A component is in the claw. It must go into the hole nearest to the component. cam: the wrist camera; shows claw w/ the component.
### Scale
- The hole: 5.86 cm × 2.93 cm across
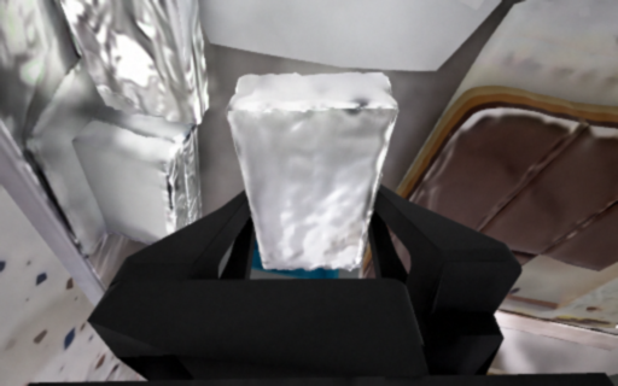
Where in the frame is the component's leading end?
(311, 253)
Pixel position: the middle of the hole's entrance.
(292, 254)
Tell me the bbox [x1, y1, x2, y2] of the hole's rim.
[243, 228, 335, 282]
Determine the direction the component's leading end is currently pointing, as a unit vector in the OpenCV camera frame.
[0.00, 0.67, 0.74]
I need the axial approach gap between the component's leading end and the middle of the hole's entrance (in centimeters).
2.46
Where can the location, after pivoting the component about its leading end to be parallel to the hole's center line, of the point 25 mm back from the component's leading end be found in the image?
(320, 229)
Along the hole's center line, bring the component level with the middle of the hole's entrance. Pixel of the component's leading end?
(303, 272)
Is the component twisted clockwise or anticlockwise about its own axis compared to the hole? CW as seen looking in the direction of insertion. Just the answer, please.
Anticlockwise
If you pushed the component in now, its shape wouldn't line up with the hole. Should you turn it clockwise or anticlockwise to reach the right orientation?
Turn it clockwise.
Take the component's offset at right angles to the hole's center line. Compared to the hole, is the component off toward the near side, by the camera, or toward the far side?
Toward the near side, 10.1 mm.
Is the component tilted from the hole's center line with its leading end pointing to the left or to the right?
Right
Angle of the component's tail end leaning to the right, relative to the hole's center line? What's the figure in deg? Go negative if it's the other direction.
-11
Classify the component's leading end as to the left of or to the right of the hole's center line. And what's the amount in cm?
1.09 cm right
